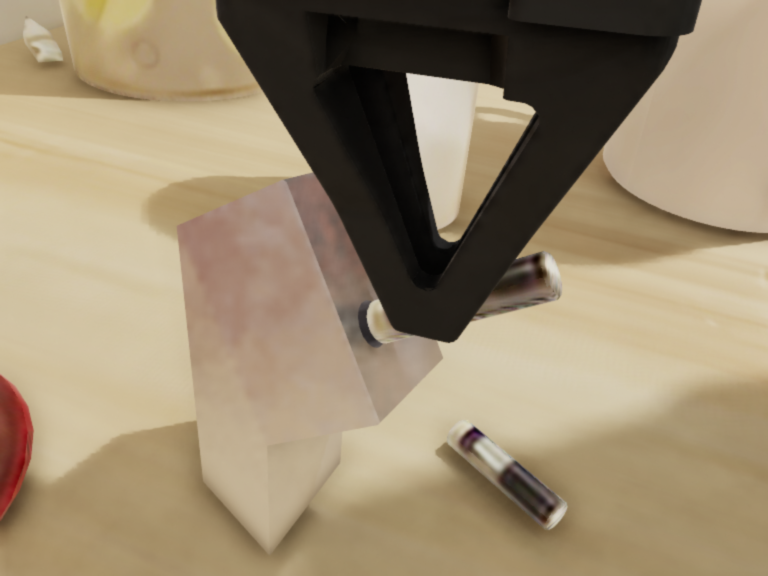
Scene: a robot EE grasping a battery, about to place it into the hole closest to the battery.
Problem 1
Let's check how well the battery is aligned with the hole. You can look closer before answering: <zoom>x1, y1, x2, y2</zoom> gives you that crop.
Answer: <zoom>320, 270, 420, 370</zoom>
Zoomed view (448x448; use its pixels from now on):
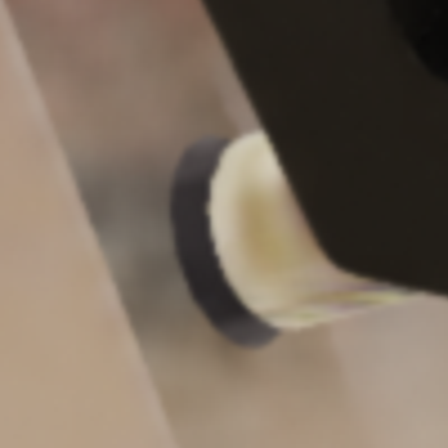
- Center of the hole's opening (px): (233, 241)
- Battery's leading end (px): (245, 239)
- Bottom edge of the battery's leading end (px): (271, 334)
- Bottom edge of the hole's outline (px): (263, 348)
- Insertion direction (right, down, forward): [-0.83, 0.25, 0.49]
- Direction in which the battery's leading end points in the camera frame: [-0.83, 0.25, 0.49]

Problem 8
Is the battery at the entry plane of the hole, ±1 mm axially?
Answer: Yes
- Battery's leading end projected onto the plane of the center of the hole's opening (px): (241, 240)

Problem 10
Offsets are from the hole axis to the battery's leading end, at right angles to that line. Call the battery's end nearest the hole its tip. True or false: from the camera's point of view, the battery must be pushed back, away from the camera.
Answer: False

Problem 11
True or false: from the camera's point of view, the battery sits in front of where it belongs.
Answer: False
